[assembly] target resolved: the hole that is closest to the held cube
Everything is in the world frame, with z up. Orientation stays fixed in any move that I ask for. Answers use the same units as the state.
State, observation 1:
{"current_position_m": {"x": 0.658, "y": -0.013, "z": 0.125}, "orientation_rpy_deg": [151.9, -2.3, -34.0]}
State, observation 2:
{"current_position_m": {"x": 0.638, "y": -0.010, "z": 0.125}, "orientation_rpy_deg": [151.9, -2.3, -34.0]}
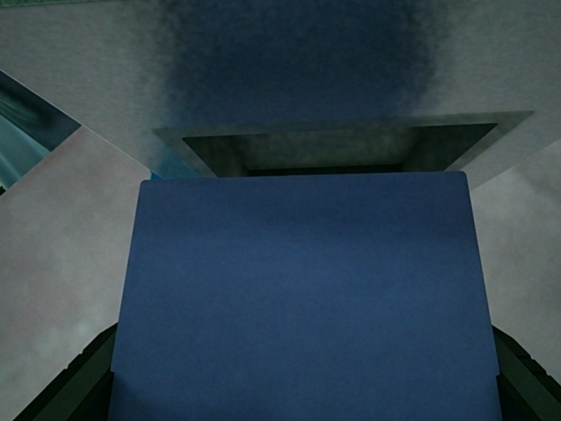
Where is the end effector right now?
{"x": 0.638, "y": -0.010, "z": 0.125}
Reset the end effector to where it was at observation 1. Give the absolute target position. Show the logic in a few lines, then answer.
Now at {"x": 0.638, "y": -0.010, "z": 0.125}
Move by {"x": 0.020, "y": -0.003, "z": 0.000}
x: 0.638 + 0.020 = 0.658
y: -0.010 - 0.003 = -0.013
z: 0.125 + 0.000 = 0.125
Answer: {"x": 0.658, "y": -0.013, "z": 0.125}
